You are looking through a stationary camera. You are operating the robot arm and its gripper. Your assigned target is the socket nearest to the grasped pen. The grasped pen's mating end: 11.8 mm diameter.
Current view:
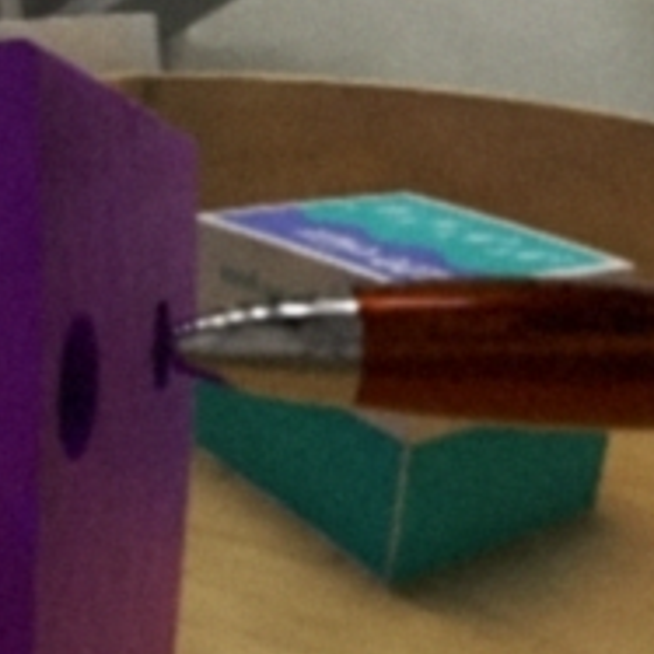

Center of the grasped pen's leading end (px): (170, 347)
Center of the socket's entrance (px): (79, 387)
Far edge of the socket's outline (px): (98, 387)
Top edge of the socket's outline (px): (83, 312)
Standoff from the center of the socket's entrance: 7 mm
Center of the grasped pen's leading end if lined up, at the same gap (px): (162, 394)
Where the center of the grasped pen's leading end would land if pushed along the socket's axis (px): (89, 342)
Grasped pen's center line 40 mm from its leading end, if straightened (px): (643, 403)
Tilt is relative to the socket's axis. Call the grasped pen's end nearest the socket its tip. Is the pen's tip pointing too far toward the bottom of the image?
Yes
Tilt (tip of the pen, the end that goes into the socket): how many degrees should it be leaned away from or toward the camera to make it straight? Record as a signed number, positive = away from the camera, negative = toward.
13°
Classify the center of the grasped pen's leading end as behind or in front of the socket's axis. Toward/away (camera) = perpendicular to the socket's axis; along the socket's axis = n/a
Behind
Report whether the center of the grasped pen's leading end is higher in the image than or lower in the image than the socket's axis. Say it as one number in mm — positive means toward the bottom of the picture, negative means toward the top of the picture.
-4
